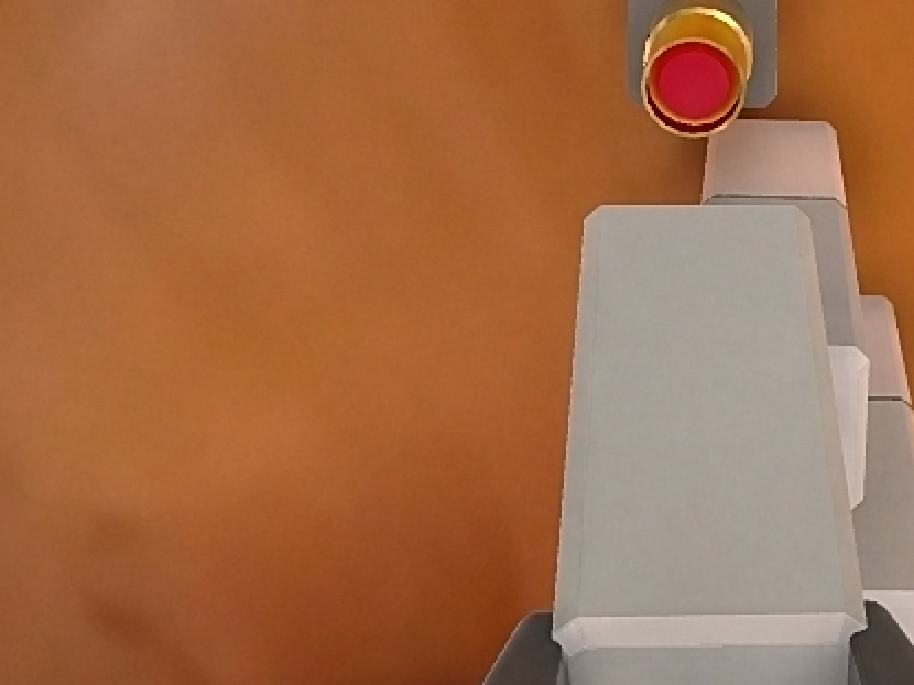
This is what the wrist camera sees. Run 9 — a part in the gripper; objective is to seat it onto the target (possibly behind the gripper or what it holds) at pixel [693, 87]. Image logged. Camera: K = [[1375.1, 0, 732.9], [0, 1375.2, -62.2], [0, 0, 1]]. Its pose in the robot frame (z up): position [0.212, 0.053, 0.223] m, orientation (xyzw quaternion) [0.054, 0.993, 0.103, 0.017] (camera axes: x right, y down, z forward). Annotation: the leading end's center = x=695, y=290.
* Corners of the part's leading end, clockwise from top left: x=584, y=204, x=811, y=204, x=798, y=369, x=587, y=371
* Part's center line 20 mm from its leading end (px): x=700, y=455
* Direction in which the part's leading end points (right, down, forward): [-0.04, -0.48, 0.88]
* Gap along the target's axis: 40 mm
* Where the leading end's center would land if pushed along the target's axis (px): x=711, y=145
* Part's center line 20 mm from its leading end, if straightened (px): x=683, y=399

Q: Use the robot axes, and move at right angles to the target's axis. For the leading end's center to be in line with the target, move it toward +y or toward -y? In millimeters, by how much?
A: 8 mm -y

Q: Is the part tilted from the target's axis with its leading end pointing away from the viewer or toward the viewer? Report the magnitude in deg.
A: 16° toward

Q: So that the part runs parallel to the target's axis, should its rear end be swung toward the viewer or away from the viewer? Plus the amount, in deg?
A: 16° toward

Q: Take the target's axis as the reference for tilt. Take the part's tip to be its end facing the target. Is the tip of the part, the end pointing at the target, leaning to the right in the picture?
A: No

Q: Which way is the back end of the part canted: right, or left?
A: It's canted right.

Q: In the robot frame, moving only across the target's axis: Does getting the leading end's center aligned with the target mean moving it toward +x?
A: Yes

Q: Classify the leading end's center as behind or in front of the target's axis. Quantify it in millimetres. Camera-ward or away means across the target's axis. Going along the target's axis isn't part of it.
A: 7 mm behind

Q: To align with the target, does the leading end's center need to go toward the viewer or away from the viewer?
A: Toward

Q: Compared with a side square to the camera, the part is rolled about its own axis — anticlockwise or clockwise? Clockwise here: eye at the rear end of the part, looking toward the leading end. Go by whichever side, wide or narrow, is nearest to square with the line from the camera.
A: Clockwise

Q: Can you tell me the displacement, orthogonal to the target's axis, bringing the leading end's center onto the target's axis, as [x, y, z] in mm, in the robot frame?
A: [1.4, -7.8, 0.0]

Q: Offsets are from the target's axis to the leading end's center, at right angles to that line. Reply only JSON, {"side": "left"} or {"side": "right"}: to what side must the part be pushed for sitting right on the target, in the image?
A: {"side": "left"}

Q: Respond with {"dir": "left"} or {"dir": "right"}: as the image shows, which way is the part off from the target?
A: {"dir": "right"}

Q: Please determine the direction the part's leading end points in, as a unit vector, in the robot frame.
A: [0.03, -0.29, -0.96]

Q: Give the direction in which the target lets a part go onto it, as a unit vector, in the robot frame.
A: [0.00, 0.00, -1.00]
